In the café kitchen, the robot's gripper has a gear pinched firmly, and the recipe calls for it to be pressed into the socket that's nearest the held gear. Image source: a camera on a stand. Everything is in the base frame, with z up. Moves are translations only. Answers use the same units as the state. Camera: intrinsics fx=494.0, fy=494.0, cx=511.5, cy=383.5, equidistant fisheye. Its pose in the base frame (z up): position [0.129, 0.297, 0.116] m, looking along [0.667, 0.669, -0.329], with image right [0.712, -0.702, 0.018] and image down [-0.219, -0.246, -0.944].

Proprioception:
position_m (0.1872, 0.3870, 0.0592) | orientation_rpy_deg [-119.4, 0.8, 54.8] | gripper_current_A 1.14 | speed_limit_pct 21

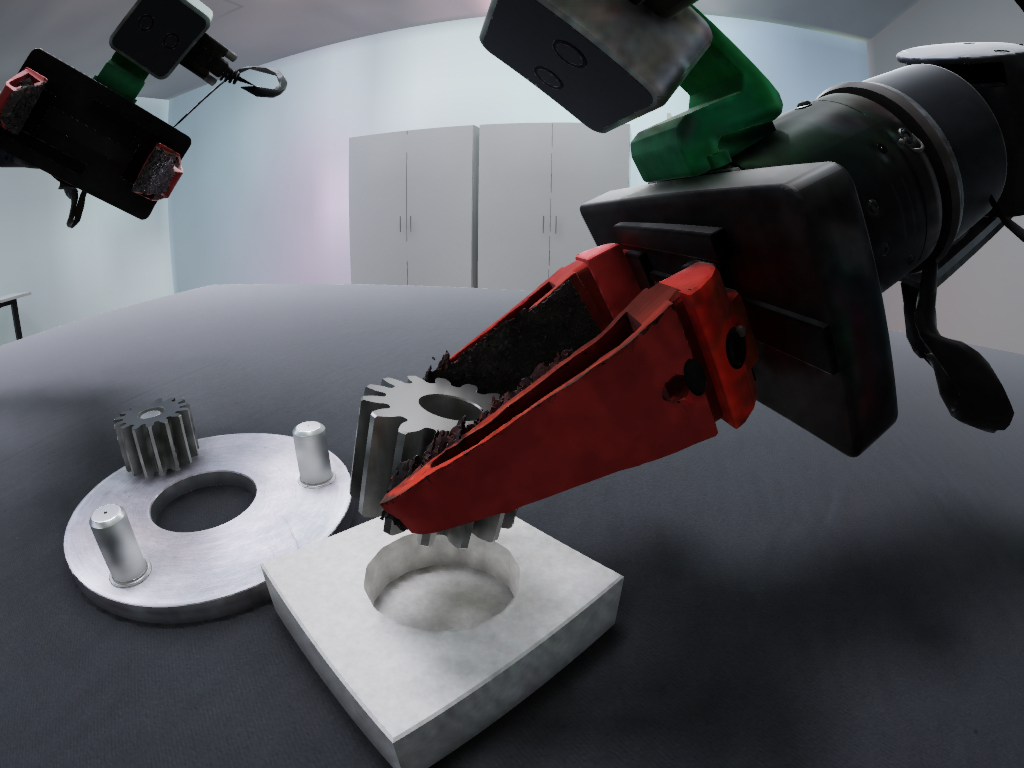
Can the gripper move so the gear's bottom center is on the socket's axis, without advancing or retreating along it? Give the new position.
(0.1893, 0.3885, 0.0592)
